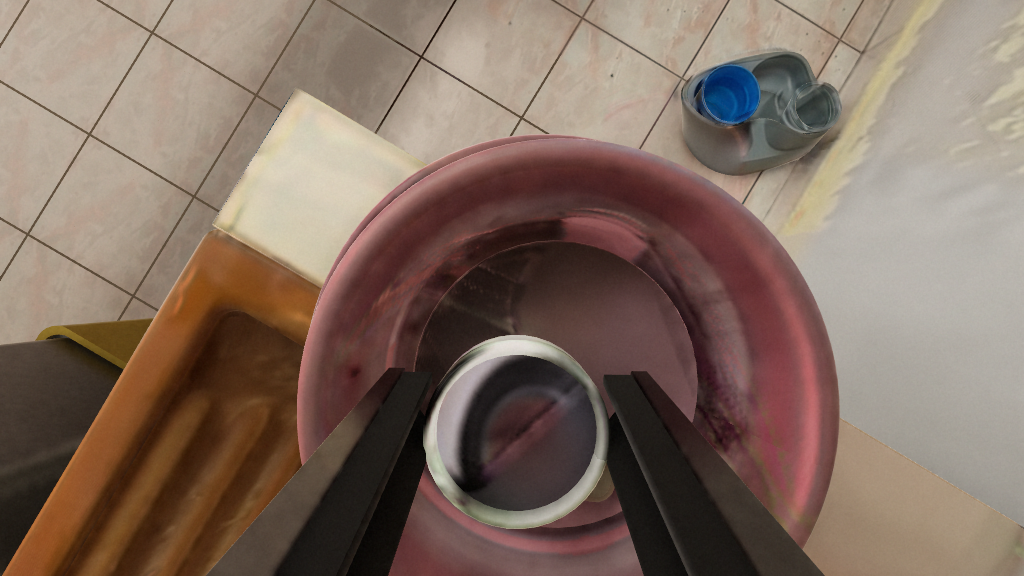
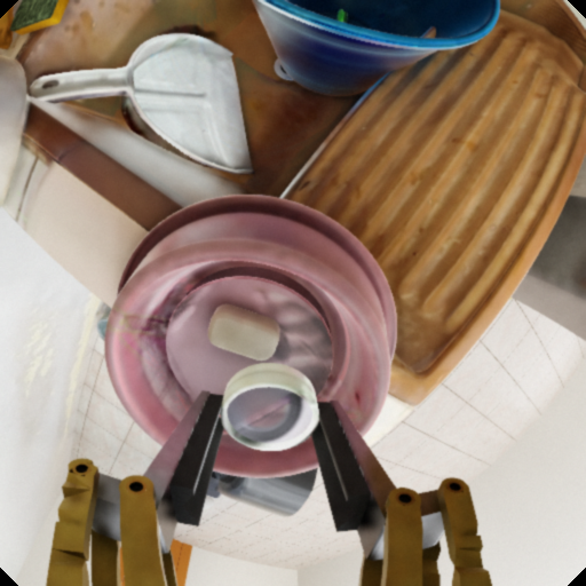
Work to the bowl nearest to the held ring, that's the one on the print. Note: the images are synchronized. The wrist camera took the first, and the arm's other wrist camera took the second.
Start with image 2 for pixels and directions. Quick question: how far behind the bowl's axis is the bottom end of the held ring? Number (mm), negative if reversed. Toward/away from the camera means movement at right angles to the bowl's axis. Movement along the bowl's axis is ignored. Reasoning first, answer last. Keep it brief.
Image 2: leading end at (270, 399), bowl at (239, 398)
Image 1: leading end at (516, 415), bowl at (571, 405)
Let g be the gap along the axis, d the offset away from image 2's camera, and s the offset to the right in image 2
s ≈ 16.5 mm
In image 2 it looks -2.7 mm out along the axis: 0.66 g + 0.75 d - 0.06 s = -2.7
In image 1 it looks -5.4 mm out along the axis: 0.32 g - 0.78 d - 0.54 s = -5.4
Solving: g = 1.7 mm, d = -3.8 mm
So: -3.8

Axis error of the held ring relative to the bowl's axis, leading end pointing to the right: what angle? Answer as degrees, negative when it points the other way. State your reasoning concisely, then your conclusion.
Leading end at (270, 399)
10 mm back along its center line: (269, 412)
If it were straight, that would be at (269, 412)
The difference has a component of 0.4 px to the right
At about 2.01 px/mm, that's 0.4 / 2.01 = 0.2 mm
Its rear end leans asin(0.2 / 10) = 1° that way, so its leading end points to the left
So: -1

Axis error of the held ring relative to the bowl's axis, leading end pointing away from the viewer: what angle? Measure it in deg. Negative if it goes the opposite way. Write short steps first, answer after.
Leading end at (270, 399)
10 mm back along its center line: (269, 412)
If it were straight, that would be at (269, 412)
The difference has a component of 0.3 px toward the viewer
At about 1.42 px/mm, that's 0.3 / 1.42 = 0.2 mm
Its rear end leans asin(0.2 / 10) = 1° that way, so its leading end points away from the viewer
So: +1

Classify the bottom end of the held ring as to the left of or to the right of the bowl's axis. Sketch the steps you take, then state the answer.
Leading end at (270, 399), bowl at (239, 398)
Gap along the axis ≈ 1.7 mm
Pushed straight in, it lands at (270, 397)
Its miss has a component of 30.8 px to the right
Scale that way ≈ 1.87 px/mm
Offset = 30.8 / 1.87 = 16.5 mm
So: right
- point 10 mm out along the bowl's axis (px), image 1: (577, 415)
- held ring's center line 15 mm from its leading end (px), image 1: (516, 435)
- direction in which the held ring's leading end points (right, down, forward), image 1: [0.00, -0.02, 1.00]
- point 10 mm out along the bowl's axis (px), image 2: (236, 410)
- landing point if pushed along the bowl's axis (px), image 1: (515, 413)
